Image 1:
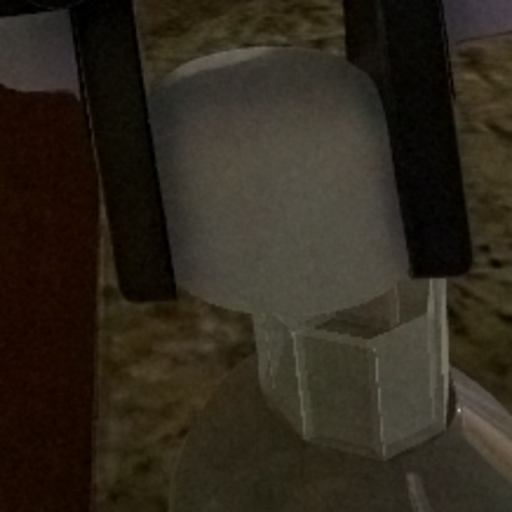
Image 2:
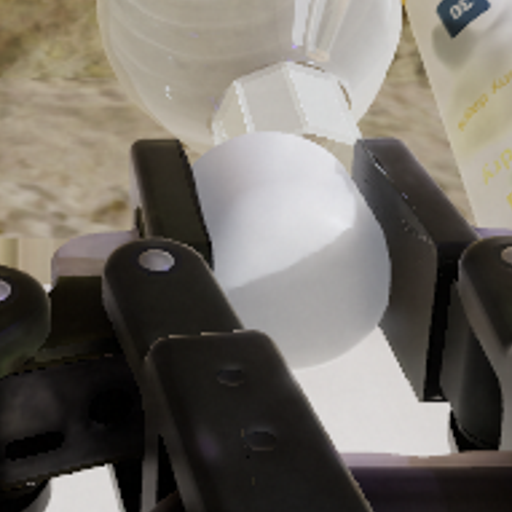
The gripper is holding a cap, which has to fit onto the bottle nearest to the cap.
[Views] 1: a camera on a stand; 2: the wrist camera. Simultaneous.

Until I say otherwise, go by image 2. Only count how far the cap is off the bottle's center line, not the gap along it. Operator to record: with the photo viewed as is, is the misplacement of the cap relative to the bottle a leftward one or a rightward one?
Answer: Leftward
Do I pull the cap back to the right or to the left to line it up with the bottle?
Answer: right
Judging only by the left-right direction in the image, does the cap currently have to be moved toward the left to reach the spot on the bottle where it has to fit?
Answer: No
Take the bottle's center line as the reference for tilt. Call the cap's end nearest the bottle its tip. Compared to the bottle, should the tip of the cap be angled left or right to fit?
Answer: Right.
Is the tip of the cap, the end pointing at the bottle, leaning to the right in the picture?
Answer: No
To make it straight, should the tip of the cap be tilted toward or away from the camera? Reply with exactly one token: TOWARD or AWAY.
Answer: TOWARD
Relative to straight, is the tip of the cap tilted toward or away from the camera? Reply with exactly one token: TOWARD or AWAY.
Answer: AWAY
